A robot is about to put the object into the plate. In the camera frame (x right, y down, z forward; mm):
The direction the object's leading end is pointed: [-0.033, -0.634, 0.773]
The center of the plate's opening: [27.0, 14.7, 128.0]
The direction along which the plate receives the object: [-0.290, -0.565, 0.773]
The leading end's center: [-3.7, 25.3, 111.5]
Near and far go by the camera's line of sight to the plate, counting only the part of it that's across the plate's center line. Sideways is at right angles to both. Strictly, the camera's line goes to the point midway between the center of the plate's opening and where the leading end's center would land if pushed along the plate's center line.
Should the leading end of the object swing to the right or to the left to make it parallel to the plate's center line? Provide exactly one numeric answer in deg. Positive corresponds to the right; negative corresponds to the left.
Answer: -15
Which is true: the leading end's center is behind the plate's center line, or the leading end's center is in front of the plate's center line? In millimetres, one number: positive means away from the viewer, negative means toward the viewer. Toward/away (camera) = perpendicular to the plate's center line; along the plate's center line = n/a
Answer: -14.4
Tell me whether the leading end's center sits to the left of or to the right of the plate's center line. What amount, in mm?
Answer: left, 31.9 mm
